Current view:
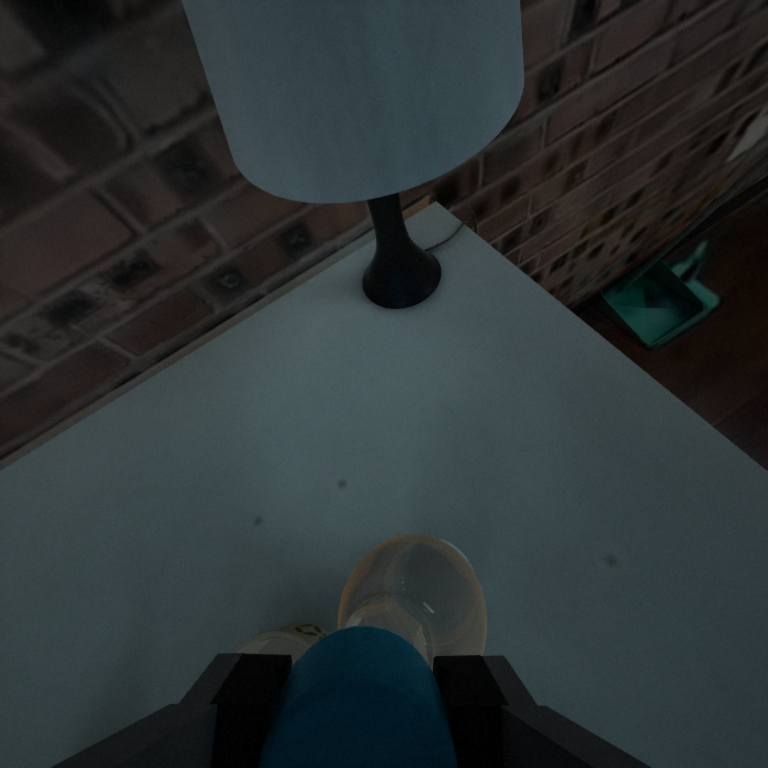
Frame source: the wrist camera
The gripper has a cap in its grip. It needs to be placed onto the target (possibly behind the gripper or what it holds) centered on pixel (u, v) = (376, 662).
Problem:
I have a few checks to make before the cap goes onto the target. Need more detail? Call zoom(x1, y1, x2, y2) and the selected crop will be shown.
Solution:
zoom(180, 448, 500, 768)
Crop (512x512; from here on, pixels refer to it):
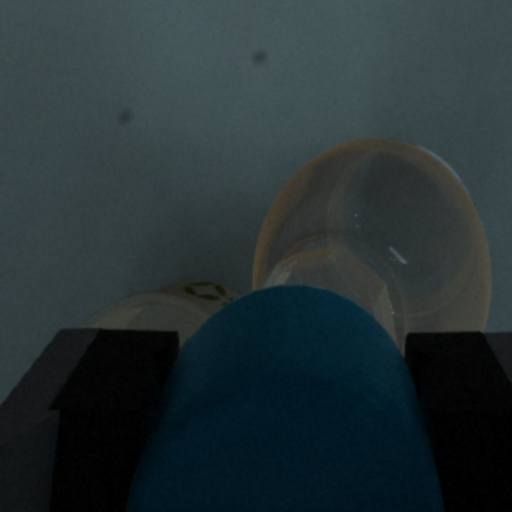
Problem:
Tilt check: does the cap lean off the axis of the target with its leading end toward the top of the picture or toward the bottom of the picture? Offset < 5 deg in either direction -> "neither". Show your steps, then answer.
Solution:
Leading end at (289, 417)
10 mm back along its center line: (286, 498)
If it were straight, that would be at (264, 458)
The difference has a component of 41.8 px toward the bottom of the picture
At about 13.22 px/mm, that's 41.8 / 13.22 = 3.2 mm
Its rear end leans asin(3.2 / 10) = 19° that way, so its leading end points toward the top of the picture
Answer: up
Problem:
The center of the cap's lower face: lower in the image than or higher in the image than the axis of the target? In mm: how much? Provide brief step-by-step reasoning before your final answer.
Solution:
Leading end at (289, 417), target at (314, 343)
Gap along the axis ≈ 26.4 mm
Pushed straight on, it lands at (331, 348)
Its miss has a component of 3.1 px toward the bottom of the picture
Scale that way ≈ 7.67 px/mm
Offset = 3.1 / 7.67 = 0.4 mm
Answer: lower, 0.4 mm
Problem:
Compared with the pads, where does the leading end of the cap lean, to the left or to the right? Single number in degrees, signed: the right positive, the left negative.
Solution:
0
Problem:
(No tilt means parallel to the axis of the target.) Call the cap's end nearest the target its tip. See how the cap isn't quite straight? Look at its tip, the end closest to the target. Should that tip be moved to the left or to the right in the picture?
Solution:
Right
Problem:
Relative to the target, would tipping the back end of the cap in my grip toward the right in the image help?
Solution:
No
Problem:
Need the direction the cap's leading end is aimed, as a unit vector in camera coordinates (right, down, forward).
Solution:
[-0.04, 0.12, 0.99]
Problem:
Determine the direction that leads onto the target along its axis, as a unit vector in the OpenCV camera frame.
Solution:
[0.20, 0.42, 0.89]
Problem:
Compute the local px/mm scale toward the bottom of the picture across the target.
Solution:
7.6
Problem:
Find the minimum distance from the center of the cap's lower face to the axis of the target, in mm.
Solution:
2.9 mm
